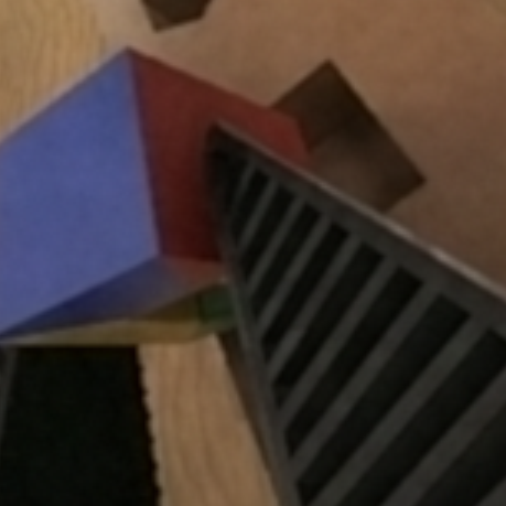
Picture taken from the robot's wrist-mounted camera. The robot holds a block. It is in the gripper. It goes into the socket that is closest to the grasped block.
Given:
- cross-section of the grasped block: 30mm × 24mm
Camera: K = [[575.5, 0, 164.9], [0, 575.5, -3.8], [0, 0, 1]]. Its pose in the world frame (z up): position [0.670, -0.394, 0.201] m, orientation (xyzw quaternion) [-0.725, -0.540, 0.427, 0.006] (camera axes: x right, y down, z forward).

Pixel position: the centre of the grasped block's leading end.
(241, 230)
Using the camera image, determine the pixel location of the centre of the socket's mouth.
(294, 173)
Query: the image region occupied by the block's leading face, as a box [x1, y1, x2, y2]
[161, 118, 353, 345]
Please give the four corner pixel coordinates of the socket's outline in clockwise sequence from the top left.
(193, 167), (329, 57), (428, 181), (254, 306)
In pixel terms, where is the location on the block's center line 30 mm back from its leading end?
(92, 200)
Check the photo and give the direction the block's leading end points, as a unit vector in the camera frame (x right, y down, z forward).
[0.69, 0.38, 0.62]
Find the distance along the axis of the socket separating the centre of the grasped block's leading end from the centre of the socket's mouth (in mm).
4.7 mm
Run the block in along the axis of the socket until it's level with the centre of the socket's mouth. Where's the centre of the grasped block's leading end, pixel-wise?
(257, 237)
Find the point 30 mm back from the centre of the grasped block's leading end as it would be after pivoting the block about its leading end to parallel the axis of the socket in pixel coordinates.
(111, 178)
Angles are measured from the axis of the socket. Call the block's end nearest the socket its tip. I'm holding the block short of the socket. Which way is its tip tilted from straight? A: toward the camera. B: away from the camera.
A
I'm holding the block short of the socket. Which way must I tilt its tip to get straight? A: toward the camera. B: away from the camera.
B
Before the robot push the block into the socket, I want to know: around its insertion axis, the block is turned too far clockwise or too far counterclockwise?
Too far clockwise
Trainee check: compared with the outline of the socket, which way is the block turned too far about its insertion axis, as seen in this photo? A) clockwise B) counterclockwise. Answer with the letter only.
A
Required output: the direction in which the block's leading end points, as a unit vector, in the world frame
[-0.06, 0.11, -0.99]
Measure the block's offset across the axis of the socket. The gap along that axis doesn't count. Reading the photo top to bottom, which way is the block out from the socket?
Toward the bottom
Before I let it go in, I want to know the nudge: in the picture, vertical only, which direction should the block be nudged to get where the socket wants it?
Up
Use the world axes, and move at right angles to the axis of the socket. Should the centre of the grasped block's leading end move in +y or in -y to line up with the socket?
+y
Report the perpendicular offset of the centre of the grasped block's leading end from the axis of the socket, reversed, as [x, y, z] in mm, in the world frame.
[-8.0, 8.5, 0.0]
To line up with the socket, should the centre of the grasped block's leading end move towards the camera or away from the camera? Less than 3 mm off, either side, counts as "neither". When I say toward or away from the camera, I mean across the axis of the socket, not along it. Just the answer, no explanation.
neither
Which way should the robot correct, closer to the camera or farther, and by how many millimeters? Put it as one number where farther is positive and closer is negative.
-2.0 mm
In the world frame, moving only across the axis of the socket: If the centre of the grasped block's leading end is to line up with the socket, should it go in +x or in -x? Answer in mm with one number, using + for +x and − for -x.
-8.0
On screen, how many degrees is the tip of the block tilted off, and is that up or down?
6.4°, up
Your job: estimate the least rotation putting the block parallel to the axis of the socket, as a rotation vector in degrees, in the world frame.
[-6, -3, 0]
